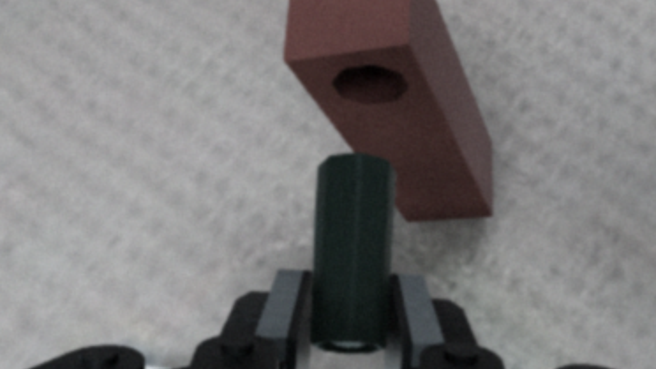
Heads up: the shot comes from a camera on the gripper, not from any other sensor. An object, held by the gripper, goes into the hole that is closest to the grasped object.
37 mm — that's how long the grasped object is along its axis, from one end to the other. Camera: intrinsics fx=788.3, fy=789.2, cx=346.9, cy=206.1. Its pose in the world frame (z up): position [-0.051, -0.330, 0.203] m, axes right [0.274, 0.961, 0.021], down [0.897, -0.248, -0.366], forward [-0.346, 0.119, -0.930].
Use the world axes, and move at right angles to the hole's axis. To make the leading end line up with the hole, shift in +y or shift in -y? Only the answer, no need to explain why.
+y
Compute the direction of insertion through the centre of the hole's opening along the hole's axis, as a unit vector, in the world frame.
[-0.94, 0.33, 0.00]
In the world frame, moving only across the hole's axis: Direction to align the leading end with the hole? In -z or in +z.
-z
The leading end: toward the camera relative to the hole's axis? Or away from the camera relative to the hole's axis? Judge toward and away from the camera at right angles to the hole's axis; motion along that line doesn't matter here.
Toward
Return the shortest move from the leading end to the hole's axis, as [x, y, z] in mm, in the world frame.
[0.6, 1.8, -6.5]
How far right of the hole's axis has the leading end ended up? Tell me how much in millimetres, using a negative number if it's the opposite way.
-2
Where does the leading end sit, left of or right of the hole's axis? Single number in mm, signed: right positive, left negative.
-2
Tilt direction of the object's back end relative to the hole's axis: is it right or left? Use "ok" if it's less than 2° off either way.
ok
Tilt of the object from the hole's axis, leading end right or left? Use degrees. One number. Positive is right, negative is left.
-1
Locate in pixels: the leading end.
[356, 168]
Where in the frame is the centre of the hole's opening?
[370, 85]
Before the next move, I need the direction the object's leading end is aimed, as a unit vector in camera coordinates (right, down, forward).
[0.05, -0.93, 0.37]
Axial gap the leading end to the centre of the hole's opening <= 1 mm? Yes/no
No
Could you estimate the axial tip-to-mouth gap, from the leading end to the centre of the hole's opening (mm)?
23 mm
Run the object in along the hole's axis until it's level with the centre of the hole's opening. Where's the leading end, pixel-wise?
[362, 69]
